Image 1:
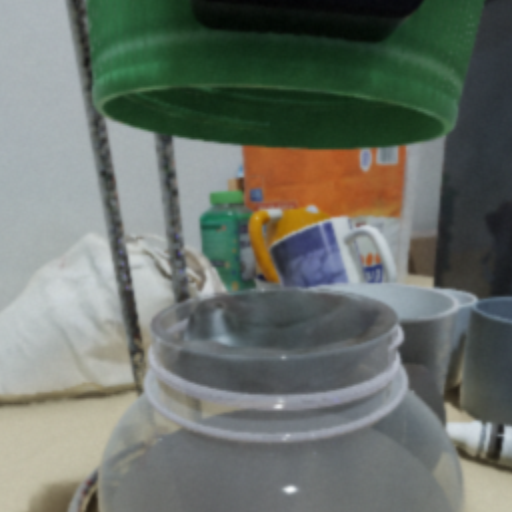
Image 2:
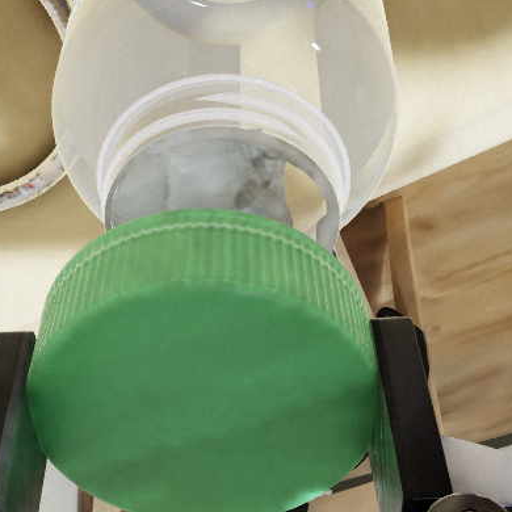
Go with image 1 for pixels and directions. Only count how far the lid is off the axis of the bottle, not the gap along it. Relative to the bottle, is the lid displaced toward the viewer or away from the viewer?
Away from the viewer
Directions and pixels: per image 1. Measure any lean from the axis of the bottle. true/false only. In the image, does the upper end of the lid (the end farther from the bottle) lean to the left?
false
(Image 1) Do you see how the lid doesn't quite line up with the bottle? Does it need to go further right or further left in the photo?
It needs to go further left.
